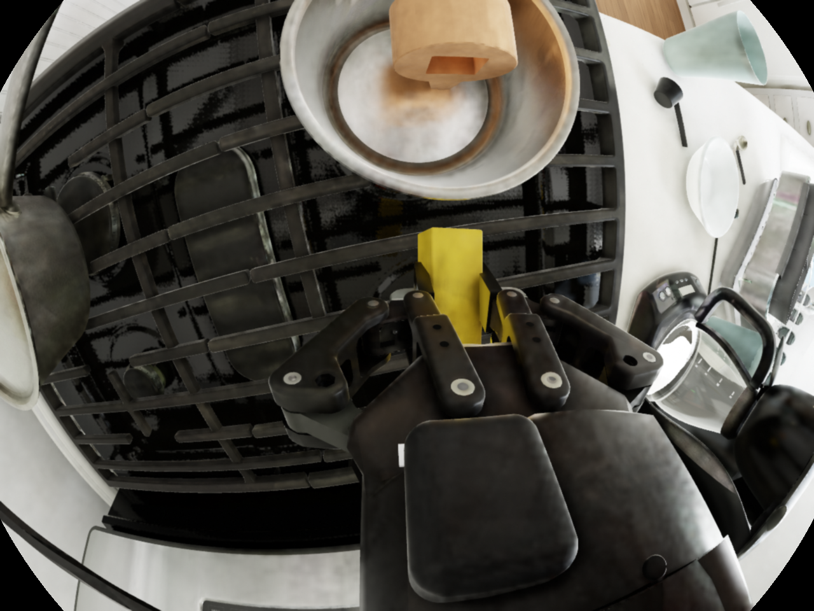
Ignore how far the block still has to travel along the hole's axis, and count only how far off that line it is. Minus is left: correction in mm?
9 mm
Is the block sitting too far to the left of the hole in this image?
Yes
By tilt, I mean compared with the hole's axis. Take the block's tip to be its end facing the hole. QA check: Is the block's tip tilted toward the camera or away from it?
The tip is tilted 17° away from the camera.
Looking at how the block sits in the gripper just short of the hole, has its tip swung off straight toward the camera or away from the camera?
Its tip has swung 17° away from the camera.
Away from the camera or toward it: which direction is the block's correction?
Away from the camera.
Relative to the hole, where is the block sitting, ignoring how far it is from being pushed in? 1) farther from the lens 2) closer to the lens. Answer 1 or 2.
2
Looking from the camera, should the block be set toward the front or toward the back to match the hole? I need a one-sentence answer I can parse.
It should be set toward the back.
